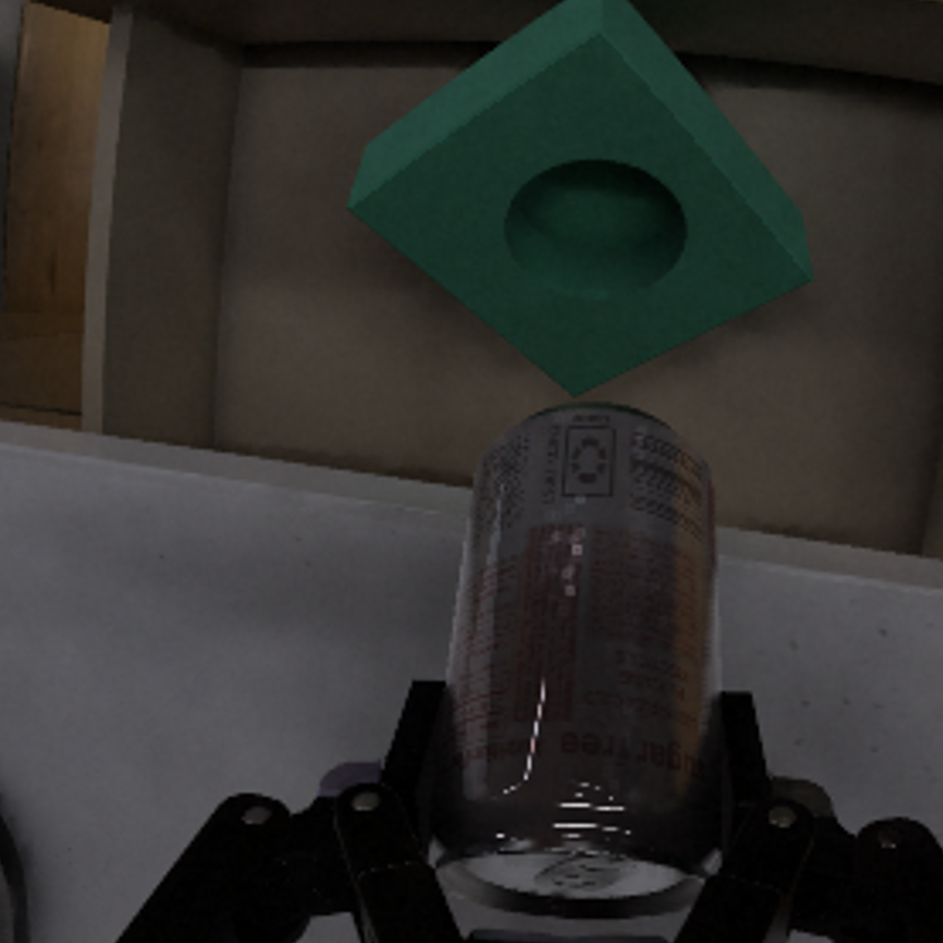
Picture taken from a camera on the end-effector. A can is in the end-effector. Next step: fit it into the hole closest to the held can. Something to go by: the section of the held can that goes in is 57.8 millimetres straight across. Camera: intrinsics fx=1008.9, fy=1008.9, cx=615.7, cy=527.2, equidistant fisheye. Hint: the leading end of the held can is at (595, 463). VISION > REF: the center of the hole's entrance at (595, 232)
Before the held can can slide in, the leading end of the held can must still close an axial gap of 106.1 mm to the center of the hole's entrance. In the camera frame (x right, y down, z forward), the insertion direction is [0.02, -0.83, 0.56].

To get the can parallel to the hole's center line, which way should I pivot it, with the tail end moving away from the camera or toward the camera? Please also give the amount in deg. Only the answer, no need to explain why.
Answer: Away, 1°
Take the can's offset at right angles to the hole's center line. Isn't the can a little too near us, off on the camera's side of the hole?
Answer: Yes
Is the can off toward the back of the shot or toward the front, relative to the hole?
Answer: Toward the front
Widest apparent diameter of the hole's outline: 182 px
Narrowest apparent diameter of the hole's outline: 138 px
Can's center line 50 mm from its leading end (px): (585, 644)
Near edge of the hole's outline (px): (598, 159)
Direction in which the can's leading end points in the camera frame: [0.03, -0.82, 0.57]
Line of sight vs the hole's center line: 39°
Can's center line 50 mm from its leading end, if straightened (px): (589, 646)
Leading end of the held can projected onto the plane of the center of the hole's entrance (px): (606, 196)
